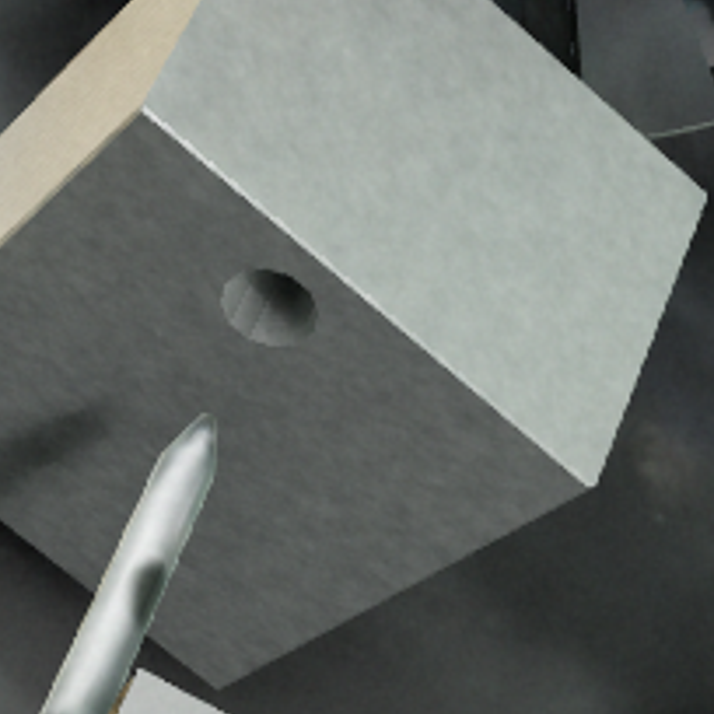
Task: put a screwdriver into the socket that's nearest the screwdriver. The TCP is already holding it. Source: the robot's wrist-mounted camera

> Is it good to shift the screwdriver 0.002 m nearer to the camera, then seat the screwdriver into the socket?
No. Tilt the screwdriver's back end 9° further from the camera, pivoting on its leading end. Then make that move, and push it straight in.
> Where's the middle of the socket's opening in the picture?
(269, 308)
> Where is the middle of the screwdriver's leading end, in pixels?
(208, 420)
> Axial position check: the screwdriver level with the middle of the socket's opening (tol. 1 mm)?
no
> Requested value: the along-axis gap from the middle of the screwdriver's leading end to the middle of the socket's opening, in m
0.017
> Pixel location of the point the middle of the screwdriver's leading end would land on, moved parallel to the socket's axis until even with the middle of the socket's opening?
(258, 319)
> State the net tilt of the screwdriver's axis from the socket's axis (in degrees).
9
